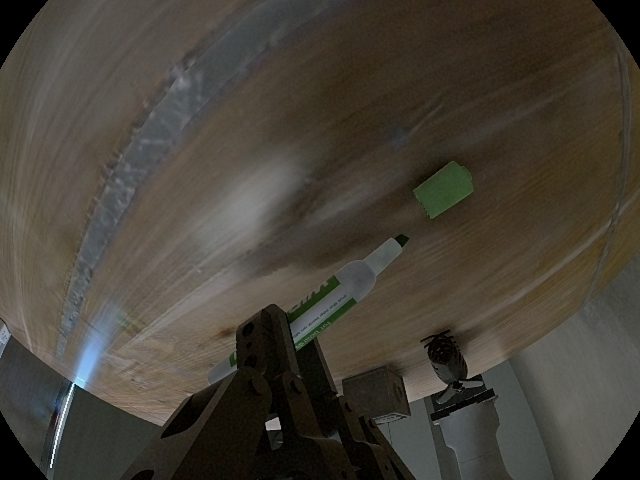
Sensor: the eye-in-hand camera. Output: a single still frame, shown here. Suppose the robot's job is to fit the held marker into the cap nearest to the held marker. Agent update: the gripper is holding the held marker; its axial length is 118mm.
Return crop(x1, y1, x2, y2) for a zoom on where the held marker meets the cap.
crop(350, 190, 470, 310)
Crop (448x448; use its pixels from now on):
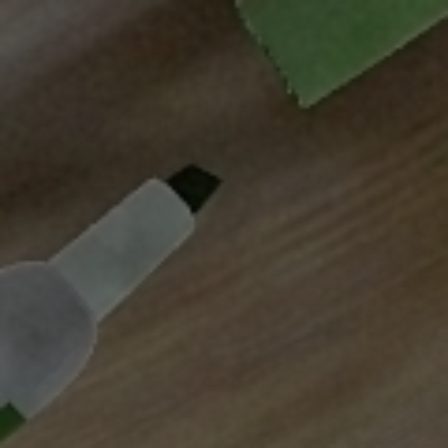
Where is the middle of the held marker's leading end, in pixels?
(217, 171)
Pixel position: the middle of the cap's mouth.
(269, 56)
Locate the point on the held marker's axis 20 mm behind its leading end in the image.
(94, 281)
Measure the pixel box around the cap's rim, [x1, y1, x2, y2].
[238, 10, 299, 101]
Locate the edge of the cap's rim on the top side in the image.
(238, 11)
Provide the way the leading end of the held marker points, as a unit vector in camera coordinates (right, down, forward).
[0.77, -0.64, 0.00]
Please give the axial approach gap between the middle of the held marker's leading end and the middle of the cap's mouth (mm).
13.2 mm
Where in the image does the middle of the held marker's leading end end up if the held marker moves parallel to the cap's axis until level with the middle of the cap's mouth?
(307, 110)
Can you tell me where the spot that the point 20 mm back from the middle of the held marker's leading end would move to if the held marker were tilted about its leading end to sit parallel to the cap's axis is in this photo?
(83, 259)
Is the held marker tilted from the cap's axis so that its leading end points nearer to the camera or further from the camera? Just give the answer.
further
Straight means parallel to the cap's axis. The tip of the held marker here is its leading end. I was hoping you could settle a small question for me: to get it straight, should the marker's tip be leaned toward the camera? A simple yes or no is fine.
Yes
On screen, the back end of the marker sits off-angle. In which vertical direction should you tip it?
Up
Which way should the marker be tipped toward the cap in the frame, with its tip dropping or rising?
dropping
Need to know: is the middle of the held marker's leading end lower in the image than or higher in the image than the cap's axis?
lower
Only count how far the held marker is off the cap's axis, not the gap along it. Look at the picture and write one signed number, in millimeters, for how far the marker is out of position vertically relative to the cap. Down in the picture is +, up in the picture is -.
+8.0 mm
